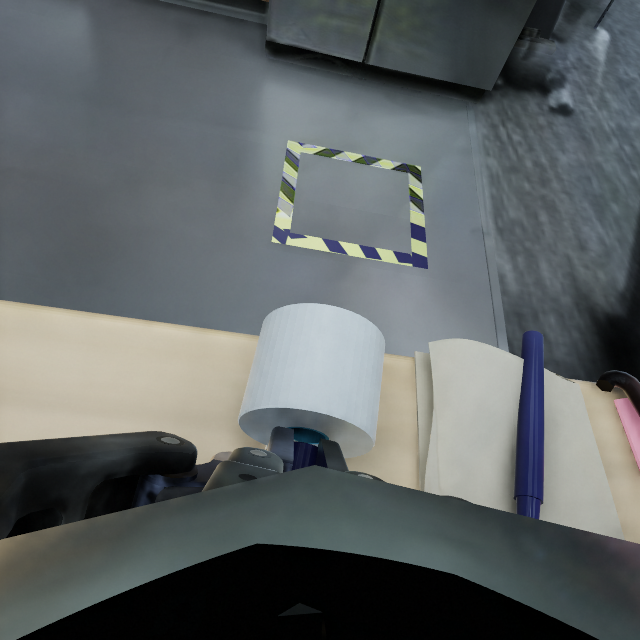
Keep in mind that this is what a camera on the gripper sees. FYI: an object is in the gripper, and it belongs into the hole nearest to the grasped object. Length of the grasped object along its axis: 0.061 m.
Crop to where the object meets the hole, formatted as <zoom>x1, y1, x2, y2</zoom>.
<zoom>250, 390, 350, 490</zoom>
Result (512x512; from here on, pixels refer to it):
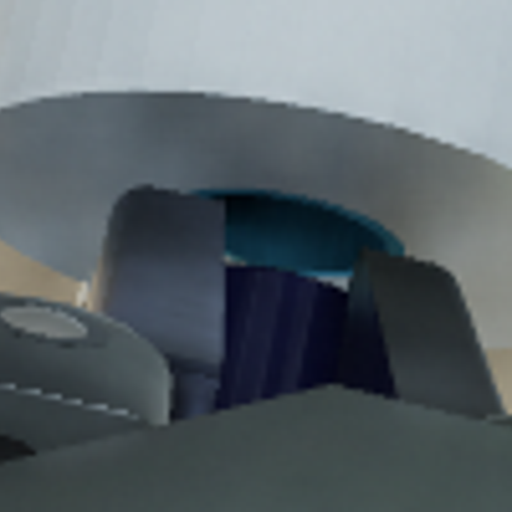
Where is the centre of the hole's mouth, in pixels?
(284, 234)
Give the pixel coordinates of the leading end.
(273, 294)
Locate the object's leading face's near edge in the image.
(278, 266)
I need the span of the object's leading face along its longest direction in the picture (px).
194 px
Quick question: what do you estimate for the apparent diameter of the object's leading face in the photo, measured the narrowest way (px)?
53 px
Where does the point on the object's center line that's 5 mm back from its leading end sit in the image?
(258, 376)
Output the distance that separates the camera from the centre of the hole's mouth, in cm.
16.5 cm
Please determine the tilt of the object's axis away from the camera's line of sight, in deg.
74°
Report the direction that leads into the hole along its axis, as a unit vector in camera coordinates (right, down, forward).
[0.16, -0.83, 0.53]
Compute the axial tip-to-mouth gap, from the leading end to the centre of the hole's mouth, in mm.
4.8 mm
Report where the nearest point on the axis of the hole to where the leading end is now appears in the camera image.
(270, 308)
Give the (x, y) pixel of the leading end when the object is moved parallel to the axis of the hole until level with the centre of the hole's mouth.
(287, 218)
